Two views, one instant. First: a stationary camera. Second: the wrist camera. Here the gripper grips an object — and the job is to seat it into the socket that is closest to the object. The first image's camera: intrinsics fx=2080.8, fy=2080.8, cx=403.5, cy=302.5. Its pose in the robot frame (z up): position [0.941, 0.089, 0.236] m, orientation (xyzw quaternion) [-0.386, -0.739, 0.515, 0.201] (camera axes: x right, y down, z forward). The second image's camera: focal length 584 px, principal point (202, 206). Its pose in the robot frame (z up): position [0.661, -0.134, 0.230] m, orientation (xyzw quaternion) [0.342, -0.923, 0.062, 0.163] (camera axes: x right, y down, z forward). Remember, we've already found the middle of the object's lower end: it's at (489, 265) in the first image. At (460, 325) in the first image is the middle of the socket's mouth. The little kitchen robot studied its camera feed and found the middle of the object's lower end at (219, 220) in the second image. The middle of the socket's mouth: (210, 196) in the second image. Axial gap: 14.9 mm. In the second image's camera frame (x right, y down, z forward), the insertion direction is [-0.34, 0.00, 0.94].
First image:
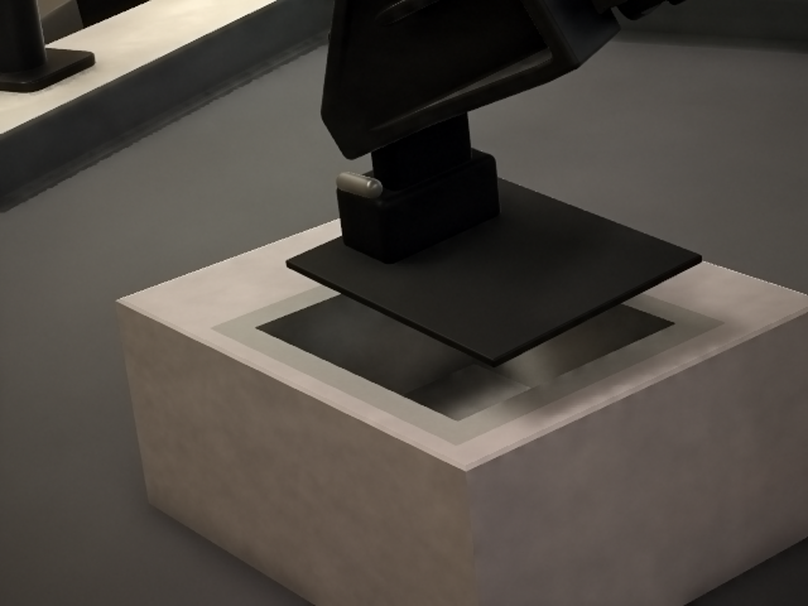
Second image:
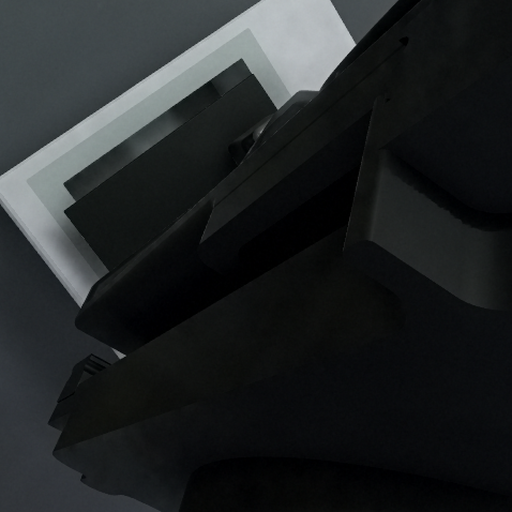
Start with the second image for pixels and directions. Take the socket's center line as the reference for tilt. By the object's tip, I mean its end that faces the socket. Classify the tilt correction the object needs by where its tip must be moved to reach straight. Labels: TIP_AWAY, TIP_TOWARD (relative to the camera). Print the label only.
TIP_TOWARD
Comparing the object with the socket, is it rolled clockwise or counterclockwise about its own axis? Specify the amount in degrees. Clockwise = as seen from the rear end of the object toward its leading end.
0°
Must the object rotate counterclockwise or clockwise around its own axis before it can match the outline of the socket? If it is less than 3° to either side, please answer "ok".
ok
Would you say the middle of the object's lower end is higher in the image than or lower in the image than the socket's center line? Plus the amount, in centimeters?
0.76 cm lower
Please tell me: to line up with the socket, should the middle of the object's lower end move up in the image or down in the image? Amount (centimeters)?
0.76 cm up
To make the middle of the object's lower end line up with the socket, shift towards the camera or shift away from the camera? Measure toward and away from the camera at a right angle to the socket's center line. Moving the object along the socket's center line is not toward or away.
away
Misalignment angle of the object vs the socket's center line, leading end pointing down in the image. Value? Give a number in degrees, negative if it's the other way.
1
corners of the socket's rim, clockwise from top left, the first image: (254, 327), (462, 246), (676, 323), (457, 421)
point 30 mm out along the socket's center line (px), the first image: (448, 200)
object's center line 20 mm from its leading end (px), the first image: (481, 182)
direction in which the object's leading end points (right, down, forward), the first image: [0.11, 0.88, 0.46]
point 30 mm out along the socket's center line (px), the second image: (248, 194)
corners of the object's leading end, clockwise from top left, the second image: (62, 211), (251, 74), (355, 228), (186, 372)
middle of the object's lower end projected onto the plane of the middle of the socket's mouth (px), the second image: (202, 219)
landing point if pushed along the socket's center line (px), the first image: (495, 327)
